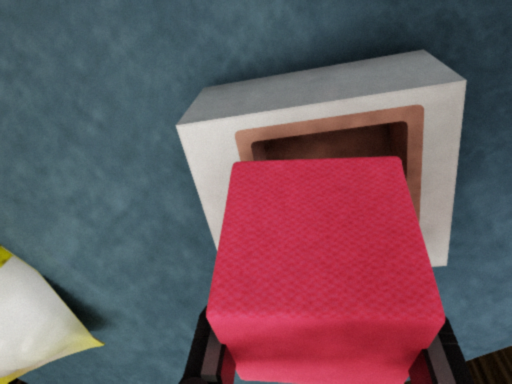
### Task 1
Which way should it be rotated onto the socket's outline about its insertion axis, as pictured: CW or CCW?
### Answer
CCW
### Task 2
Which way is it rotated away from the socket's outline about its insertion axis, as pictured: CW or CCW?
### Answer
CW
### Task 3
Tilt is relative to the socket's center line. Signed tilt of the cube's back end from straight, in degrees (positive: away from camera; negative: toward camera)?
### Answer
+15.6°
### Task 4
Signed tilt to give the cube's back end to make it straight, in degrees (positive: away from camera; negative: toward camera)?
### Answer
-15.6°
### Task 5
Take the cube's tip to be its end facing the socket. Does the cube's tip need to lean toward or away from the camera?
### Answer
It needs to lean away from the camera.
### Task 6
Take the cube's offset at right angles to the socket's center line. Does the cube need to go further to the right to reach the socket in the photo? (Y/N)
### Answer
Y
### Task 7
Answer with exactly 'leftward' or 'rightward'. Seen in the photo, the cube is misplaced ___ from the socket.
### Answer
leftward
